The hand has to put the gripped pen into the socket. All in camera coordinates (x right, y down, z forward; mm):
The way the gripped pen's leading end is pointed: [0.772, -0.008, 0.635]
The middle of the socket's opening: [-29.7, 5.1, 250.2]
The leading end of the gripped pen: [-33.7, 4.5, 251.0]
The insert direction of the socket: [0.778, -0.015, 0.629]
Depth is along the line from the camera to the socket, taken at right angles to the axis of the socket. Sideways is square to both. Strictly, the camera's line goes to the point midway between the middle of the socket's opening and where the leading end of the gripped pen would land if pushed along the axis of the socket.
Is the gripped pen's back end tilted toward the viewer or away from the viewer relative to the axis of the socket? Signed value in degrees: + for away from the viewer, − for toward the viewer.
0

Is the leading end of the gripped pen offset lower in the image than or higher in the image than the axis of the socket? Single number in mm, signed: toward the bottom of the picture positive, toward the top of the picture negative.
-0.7

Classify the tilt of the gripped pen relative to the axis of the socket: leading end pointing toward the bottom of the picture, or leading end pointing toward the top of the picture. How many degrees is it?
0°

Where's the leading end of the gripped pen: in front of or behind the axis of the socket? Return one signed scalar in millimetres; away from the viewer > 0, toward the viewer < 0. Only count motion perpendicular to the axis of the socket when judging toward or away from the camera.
3.1
